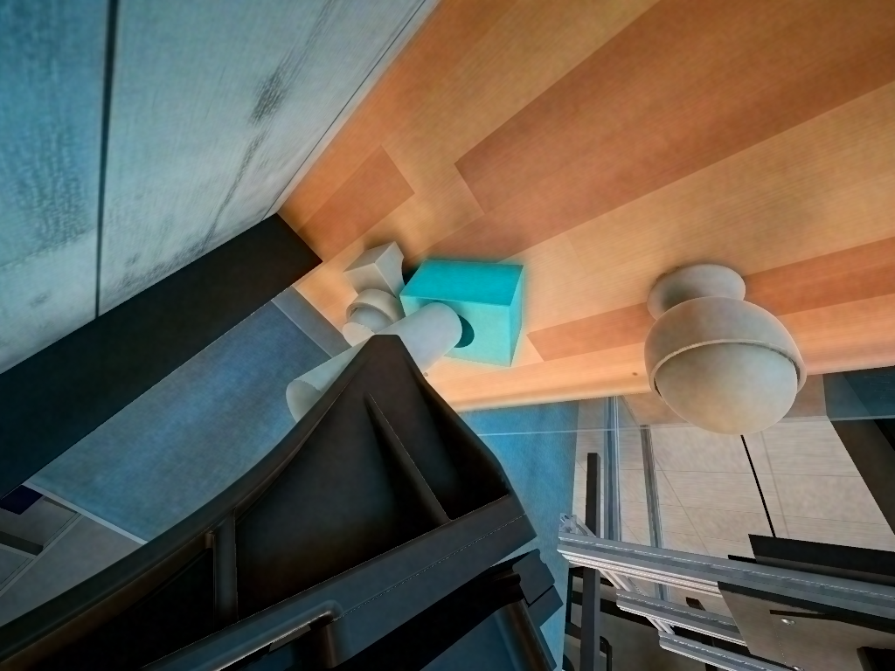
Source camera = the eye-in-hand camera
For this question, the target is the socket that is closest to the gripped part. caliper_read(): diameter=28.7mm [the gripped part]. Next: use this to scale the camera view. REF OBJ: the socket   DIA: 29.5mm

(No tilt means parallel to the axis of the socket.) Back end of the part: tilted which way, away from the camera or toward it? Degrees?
Toward the camera, 13.6°

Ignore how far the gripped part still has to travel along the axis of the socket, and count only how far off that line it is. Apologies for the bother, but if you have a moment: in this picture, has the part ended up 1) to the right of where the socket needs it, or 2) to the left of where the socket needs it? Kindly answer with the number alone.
2

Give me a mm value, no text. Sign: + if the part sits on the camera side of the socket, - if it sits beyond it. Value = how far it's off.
5.0

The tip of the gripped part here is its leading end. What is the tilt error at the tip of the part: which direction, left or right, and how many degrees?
Right, 15.6°

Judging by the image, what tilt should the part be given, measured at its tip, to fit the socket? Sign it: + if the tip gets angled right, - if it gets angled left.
-15.6°
